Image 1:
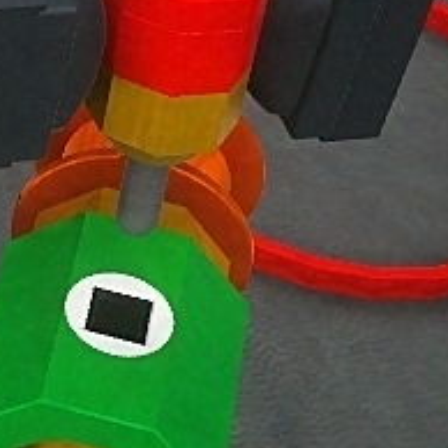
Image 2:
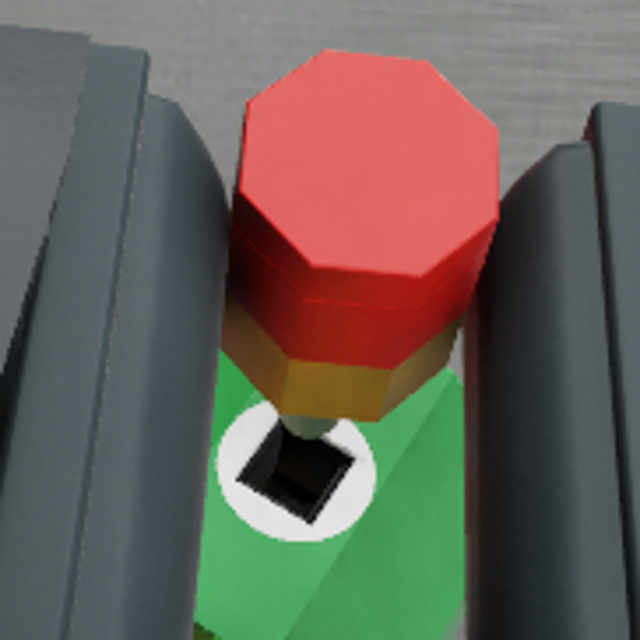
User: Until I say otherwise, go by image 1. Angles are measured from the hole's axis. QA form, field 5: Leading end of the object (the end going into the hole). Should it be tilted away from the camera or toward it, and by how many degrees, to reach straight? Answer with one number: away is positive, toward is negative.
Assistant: 7°
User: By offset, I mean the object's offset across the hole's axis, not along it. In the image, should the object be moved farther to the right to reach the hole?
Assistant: Yes
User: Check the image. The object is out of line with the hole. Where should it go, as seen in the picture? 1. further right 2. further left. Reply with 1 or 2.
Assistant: 1
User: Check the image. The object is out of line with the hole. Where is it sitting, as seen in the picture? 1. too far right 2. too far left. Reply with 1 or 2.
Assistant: 2
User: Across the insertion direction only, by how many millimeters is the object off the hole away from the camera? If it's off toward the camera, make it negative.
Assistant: +2.8 mm
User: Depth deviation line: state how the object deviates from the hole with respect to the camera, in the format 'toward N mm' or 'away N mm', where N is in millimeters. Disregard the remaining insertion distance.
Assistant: away 2.8 mm
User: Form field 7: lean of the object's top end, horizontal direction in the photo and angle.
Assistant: Left, 3°
